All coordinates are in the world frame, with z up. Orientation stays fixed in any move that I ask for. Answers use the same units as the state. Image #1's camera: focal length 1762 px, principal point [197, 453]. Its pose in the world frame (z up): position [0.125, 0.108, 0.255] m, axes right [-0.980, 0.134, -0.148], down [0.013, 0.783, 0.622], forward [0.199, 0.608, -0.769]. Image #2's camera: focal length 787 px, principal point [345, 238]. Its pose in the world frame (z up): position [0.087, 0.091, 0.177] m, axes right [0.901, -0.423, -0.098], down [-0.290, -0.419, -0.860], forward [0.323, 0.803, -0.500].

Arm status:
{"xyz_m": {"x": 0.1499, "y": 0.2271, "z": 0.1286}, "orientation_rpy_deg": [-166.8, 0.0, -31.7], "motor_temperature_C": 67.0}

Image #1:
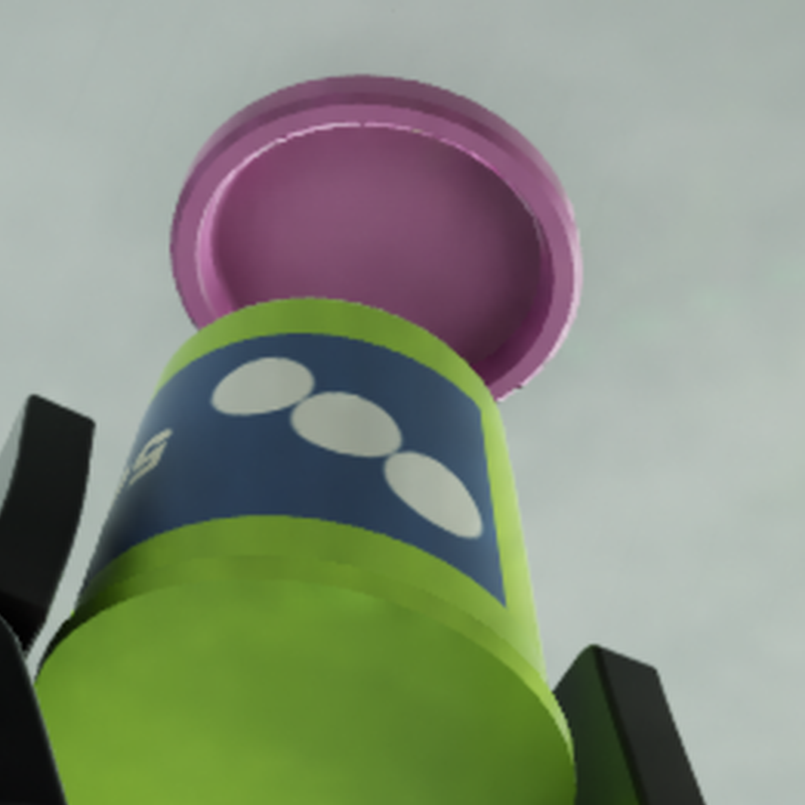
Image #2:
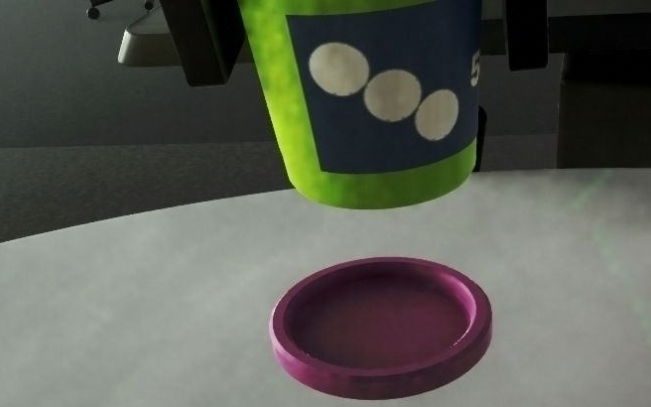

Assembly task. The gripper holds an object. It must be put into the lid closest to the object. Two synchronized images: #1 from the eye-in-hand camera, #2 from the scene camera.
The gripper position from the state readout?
{"x": 0.1499, "y": 0.2271, "z": 0.1286}
